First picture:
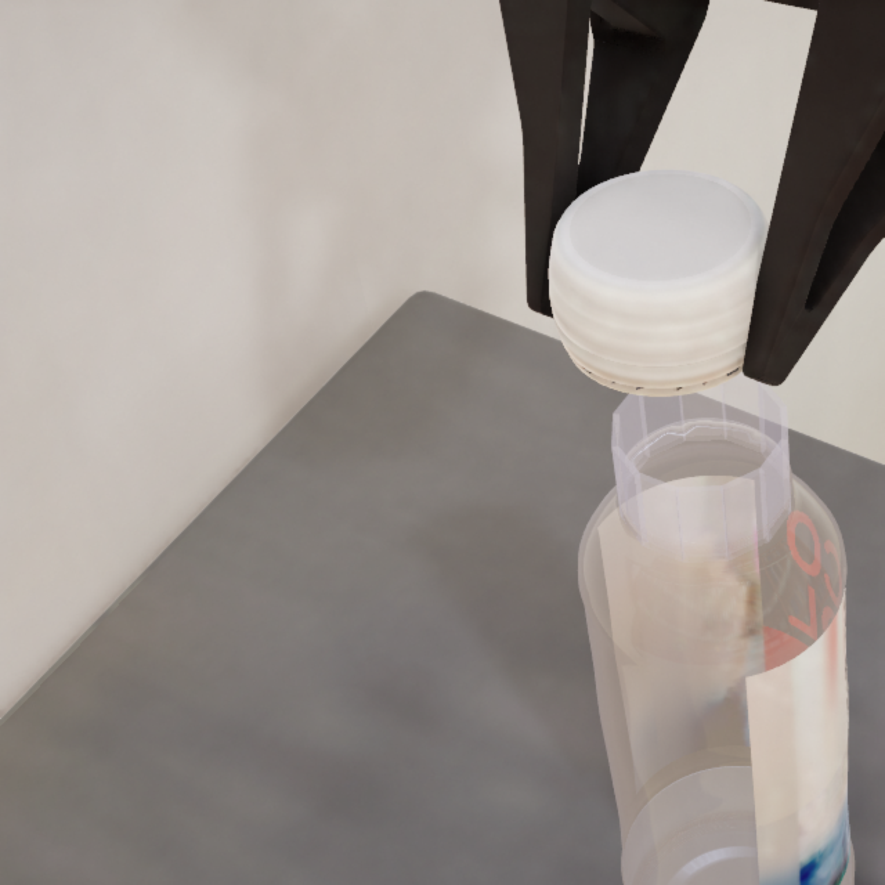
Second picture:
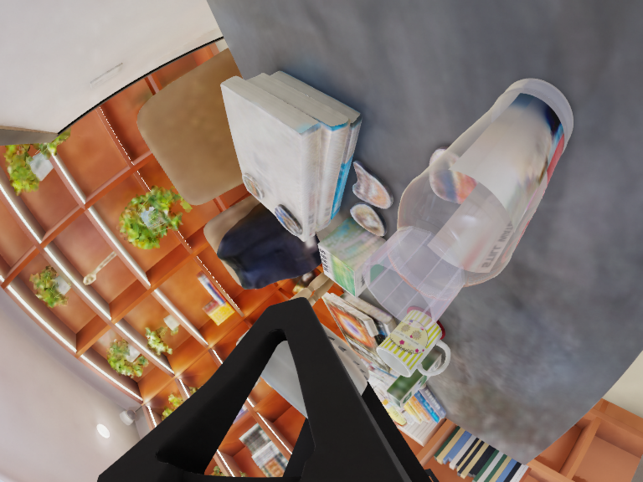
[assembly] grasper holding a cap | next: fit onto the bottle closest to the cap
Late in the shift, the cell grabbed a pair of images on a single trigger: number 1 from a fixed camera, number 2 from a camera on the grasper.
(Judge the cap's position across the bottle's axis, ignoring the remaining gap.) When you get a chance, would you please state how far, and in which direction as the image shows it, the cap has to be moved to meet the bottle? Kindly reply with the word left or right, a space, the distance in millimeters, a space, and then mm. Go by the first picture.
right 5 mm

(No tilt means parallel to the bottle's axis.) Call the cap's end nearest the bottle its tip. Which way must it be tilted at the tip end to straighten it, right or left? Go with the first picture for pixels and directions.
right

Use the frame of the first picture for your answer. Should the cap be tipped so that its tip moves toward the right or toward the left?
Its tip should move toward the right.

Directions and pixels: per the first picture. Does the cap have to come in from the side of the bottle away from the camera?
No

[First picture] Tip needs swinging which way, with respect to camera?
Away from the camera.
